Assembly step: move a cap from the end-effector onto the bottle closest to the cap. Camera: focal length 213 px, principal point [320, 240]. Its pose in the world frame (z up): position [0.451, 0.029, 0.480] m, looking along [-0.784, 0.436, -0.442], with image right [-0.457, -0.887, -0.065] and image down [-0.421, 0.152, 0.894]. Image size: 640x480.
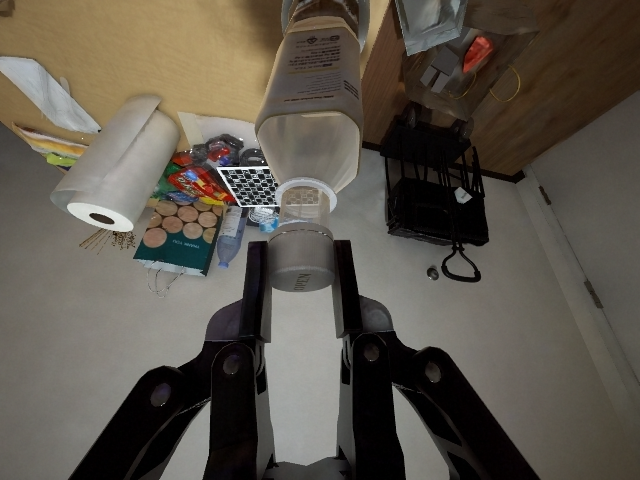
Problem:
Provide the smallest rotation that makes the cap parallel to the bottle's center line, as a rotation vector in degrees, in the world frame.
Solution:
[-8, -1, 0]
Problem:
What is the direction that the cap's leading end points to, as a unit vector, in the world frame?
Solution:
[-0.01, 0.14, -0.99]
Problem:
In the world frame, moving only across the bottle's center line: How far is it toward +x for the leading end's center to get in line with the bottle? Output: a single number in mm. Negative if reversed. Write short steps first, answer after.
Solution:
Move to the right ≈ 0.1 mm, along [-0.57, -0.82, 0.00]
Move away from the viewer ≈ -0.3 mm, along [-0.82, 0.57, 0.00]
x: 0.1 × -0.57 + -0.3 × -0.82 = 0.2 mm
Answer: +0.2
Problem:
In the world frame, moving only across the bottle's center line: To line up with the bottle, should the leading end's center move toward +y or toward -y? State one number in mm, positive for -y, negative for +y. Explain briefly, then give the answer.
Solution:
Move to the right ≈ 0.1 mm, along [-0.57, -0.82, 0.00]
Move away from the viewer ≈ -0.3 mm, along [-0.82, 0.57, 0.00]
y: 0.1 × -0.82 + -0.3 × 0.57 = -0.3 mm
Answer: +0.3
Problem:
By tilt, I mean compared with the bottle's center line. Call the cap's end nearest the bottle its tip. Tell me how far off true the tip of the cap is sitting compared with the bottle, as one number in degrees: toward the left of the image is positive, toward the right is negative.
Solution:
6°
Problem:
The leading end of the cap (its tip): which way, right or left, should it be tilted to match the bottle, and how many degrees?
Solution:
Right, 6°
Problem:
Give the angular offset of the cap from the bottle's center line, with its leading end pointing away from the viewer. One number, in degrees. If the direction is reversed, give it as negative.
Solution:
+5
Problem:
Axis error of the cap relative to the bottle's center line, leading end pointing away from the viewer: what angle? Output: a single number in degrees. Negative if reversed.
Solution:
+5
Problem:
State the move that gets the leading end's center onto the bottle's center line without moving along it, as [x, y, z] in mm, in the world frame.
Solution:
[0.2, -0.2, 0.0]
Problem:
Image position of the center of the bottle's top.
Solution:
[302, 233]
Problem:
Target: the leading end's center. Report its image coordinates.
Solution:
[301, 240]
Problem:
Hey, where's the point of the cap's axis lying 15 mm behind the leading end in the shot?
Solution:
[301, 269]
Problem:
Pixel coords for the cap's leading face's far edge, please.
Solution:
[299, 255]
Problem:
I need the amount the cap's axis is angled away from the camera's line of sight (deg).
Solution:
59
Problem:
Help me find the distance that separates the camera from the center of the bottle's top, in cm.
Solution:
10.5 cm
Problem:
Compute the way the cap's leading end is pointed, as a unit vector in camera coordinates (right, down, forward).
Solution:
[-0.06, -0.86, 0.51]
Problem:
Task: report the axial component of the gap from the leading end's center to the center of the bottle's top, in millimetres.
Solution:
3.7
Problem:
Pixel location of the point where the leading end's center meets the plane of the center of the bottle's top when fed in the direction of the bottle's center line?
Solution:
[302, 233]
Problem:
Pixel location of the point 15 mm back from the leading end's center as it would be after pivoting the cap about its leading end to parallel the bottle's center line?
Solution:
[297, 270]
